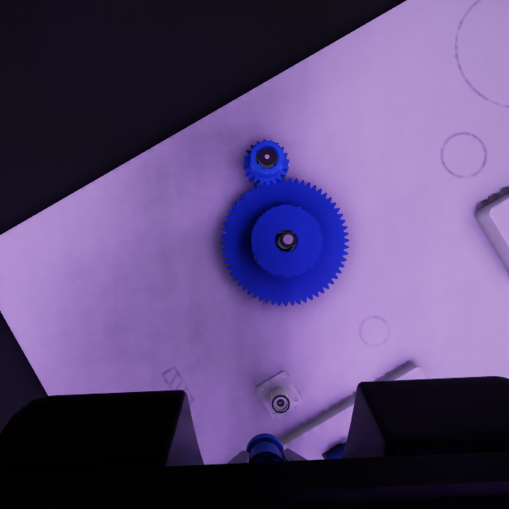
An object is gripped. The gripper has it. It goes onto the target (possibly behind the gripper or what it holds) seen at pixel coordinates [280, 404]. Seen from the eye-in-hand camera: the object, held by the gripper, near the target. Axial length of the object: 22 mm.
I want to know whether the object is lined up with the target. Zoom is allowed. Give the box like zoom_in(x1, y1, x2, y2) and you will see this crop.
zoom_in(180, 379, 310, 509)
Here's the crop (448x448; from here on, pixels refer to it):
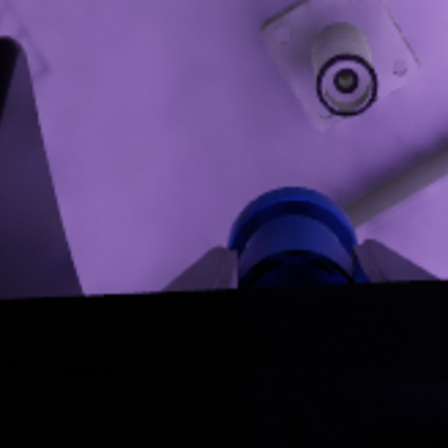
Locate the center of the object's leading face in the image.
[292, 252]
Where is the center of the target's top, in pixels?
[347, 86]
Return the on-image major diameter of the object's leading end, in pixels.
135 px
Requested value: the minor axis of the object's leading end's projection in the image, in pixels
132 px
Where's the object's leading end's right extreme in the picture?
[358, 244]
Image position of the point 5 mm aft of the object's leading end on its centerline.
[293, 273]
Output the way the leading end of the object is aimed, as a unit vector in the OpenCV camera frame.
[0.00, 0.03, 1.00]
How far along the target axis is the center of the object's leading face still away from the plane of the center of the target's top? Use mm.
33.4 mm
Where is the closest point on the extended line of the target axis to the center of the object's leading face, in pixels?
[365, 187]
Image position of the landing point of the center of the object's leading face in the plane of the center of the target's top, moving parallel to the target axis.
[286, 139]
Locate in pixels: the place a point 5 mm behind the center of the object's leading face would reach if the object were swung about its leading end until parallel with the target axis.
[293, 273]
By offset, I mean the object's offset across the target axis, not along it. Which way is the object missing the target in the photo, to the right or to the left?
It's missing it to the left.
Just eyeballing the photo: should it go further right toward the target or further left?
It should go further right.
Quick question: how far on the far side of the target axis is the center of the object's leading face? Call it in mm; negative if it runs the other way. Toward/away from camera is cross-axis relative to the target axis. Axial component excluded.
6.1
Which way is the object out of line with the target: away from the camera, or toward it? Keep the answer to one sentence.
It is out of line away from the camera.
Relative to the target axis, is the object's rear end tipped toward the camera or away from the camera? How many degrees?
0 deg
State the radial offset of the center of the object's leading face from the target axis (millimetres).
10.8 mm
